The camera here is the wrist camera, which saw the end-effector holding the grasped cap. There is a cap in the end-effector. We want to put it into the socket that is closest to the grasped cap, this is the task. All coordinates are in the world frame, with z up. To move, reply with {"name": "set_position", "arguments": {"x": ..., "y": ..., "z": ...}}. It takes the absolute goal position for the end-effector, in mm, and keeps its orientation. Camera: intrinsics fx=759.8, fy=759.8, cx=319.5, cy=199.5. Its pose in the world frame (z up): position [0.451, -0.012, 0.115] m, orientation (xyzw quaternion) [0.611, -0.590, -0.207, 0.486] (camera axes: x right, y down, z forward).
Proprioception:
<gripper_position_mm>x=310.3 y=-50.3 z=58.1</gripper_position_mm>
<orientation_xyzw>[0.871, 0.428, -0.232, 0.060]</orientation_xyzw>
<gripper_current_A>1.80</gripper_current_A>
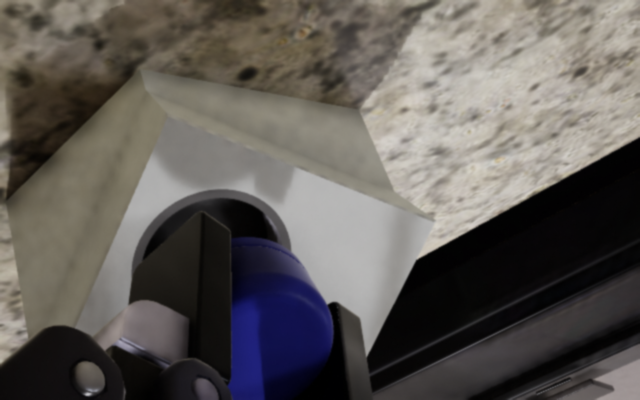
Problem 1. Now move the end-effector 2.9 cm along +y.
{"name": "set_position", "arguments": {"x": 310.3, "y": -21.3, "z": 58.1}}
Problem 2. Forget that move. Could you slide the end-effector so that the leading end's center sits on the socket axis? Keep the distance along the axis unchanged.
{"name": "set_position", "arguments": {"x": 311.8, "y": -49.6, "z": 56.9}}
